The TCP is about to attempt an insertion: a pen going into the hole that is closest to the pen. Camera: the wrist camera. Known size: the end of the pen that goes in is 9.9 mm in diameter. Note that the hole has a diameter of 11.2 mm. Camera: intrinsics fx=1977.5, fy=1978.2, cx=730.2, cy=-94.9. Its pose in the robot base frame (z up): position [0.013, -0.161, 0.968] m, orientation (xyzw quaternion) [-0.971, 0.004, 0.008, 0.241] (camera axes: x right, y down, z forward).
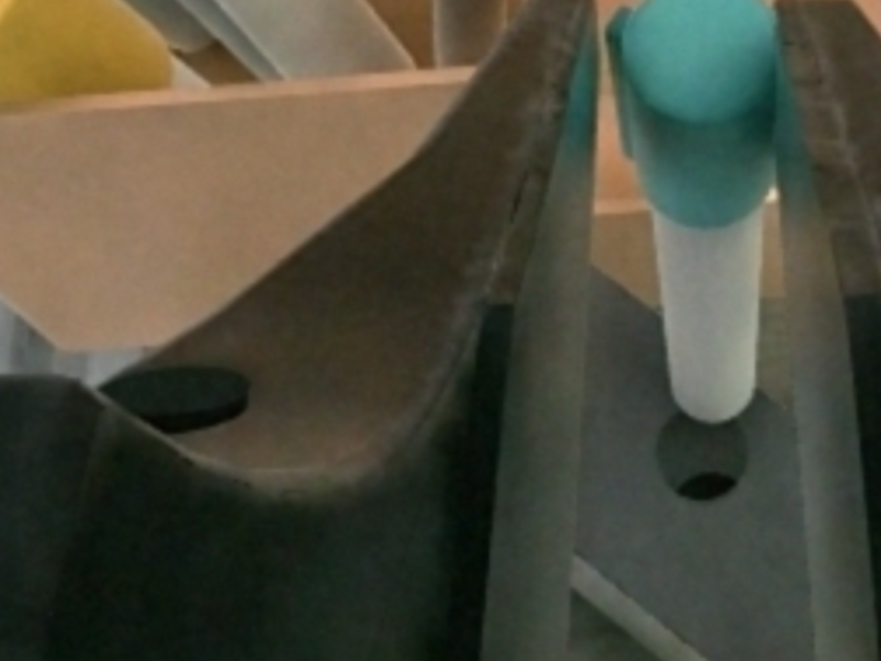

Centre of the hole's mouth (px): (701, 452)
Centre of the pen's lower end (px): (712, 382)
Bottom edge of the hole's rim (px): (701, 500)
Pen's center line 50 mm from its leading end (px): (709, 265)
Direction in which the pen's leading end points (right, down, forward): [0.00, 0.44, 0.90]
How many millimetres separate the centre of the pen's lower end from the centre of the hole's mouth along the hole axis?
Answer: Can't tell exactly from nearly end-on: roughly 0 to 17 mm. A side view would help.
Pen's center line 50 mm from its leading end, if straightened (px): (700, 252)
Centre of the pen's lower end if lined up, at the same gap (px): (701, 447)
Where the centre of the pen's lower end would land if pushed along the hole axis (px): (713, 386)
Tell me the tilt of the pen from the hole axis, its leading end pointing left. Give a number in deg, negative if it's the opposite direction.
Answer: 1
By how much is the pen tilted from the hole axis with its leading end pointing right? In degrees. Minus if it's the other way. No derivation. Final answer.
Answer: -1
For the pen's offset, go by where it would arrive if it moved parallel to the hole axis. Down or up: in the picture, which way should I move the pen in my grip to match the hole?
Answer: down
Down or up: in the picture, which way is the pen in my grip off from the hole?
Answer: up
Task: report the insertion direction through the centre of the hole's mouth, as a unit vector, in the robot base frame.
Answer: [0.00, 0.00, -1.00]
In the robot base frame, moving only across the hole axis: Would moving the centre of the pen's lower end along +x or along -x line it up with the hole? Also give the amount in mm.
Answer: -x, 1.4 mm
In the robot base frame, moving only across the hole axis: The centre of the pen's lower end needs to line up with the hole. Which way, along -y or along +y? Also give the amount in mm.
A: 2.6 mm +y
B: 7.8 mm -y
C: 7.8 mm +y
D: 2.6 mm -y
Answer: B
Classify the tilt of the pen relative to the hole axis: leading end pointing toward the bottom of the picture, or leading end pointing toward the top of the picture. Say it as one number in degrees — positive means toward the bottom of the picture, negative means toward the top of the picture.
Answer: -2
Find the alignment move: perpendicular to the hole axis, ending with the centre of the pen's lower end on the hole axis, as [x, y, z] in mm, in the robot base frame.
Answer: [-1.4, -7.8, 0.0]
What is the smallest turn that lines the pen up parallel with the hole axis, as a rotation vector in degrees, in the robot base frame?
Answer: [-2, -1, 0]
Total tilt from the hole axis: 2°
